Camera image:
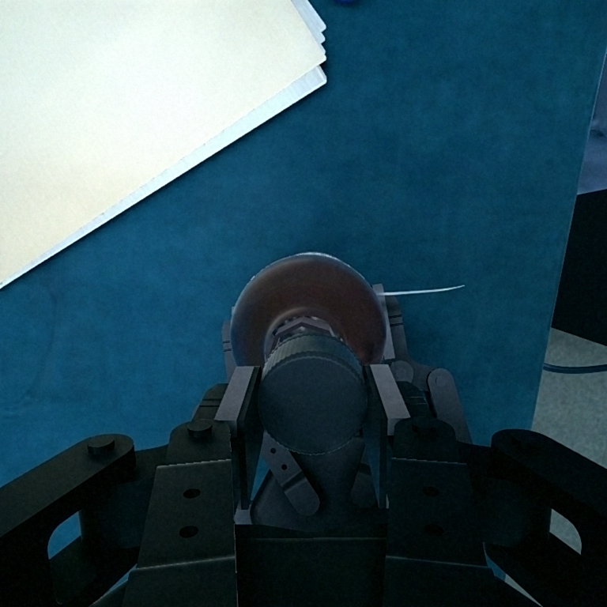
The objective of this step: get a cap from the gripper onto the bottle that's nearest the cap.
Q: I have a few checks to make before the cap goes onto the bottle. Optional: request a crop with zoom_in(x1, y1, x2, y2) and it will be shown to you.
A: zoom_in(250, 320, 440, 510)
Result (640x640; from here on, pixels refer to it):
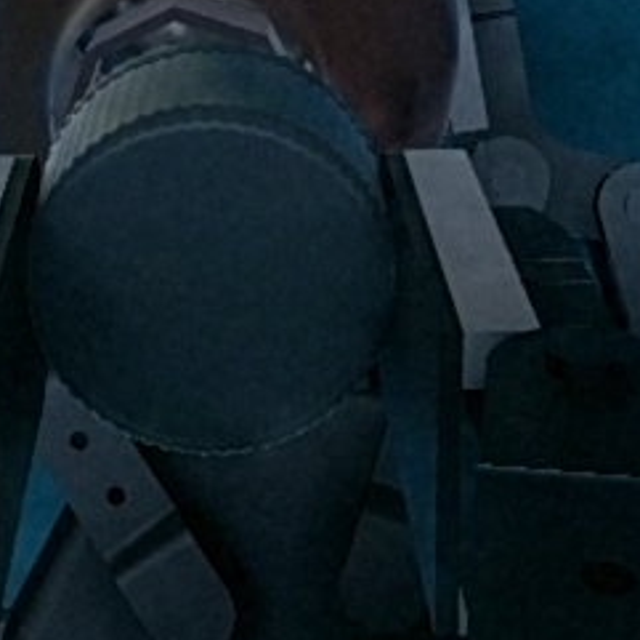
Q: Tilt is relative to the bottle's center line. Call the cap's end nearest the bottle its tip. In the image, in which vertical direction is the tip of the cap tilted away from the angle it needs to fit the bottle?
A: Up
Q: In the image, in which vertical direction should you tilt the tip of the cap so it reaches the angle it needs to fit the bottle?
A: Down
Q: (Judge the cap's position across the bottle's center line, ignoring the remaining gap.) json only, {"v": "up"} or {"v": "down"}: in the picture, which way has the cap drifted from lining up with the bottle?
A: {"v": "down"}
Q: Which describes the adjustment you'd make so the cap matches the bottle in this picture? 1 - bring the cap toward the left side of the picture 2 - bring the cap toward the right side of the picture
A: 1
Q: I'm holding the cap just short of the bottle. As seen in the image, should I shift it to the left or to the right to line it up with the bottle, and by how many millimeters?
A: To the left, 2.6 mm
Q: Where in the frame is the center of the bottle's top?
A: (185, 132)
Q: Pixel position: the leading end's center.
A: (211, 202)
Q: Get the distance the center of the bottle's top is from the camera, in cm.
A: 17.7 cm
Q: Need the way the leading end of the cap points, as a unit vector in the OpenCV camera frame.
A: [0.02, -0.22, 0.97]
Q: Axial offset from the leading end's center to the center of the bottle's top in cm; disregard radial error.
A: Unclear from nearly end-on: roughly 0.80 to 2.60 cm. A side view would help.
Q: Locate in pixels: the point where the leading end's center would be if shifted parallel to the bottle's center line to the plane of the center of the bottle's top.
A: (213, 165)
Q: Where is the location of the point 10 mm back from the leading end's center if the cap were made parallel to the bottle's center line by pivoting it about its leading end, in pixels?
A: (210, 231)
